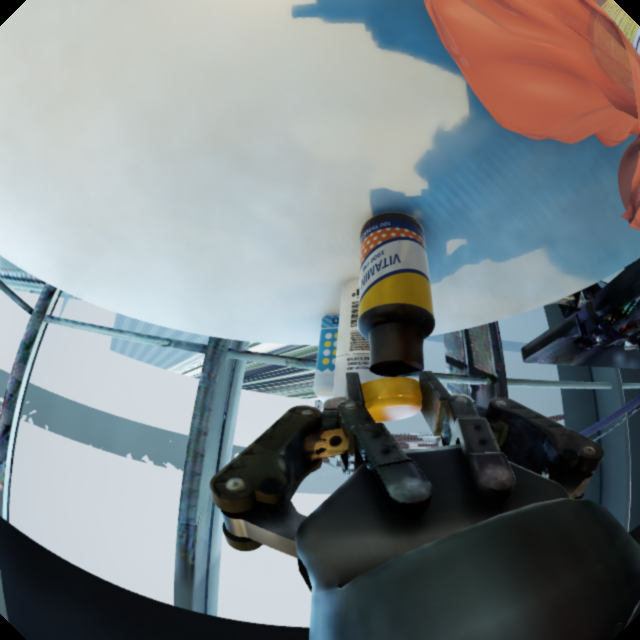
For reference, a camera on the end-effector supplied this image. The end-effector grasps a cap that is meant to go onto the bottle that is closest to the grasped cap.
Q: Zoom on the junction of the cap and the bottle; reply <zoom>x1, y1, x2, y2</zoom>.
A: <zoom>310, 290, 450, 430</zoom>
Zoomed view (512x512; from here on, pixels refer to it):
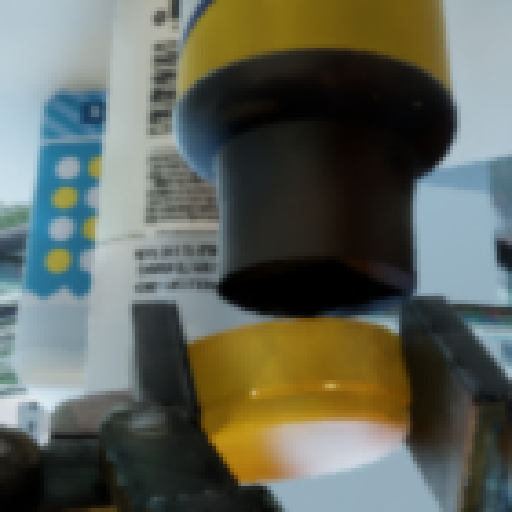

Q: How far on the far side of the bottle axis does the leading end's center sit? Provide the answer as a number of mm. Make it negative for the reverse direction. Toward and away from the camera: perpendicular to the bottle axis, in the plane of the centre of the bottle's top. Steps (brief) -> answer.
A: Leading end at (280, 364), bottle at (316, 291)
Gap along the axis ≈ 9.6 mm
Pushed straight on, it lands at (282, 307)
Its miss has a component of 16.5 px away from the camera
Scale that way ≈ 1.84 px/mm
Offset = 16.5 / 1.84 = 9.0 mm
Final answer: 9.0

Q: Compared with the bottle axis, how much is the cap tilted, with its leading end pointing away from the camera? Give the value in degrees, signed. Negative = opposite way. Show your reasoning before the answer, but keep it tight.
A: If it were straight, the cap would be seen about 76° from end-on
It's seen about 71° from end-on
Its rear end leans 76 - 71 = 5° toward the camera, so its leading end points away from the camera
Final answer: 5

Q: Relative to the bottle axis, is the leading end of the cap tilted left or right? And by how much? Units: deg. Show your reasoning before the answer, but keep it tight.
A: Leading end at (280, 364)
10 mm back along its center line: (287, 423)
If it were straight, that would be at (278, 424)
The difference has a component of 8.4 px right
At about 6.29 px/mm, that's 8.4 / 6.29 = 1.3 mm
Its rear end leans asin(1.3 / 10) = 7° that way, so its leading end points left
Final answer: Left, 7°
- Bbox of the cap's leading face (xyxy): [157, 317, 402, 402]
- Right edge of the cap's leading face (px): (402, 348)
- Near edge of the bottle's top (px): (318, 257)
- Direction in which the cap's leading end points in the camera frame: [-0.01, -0.84, 0.54]
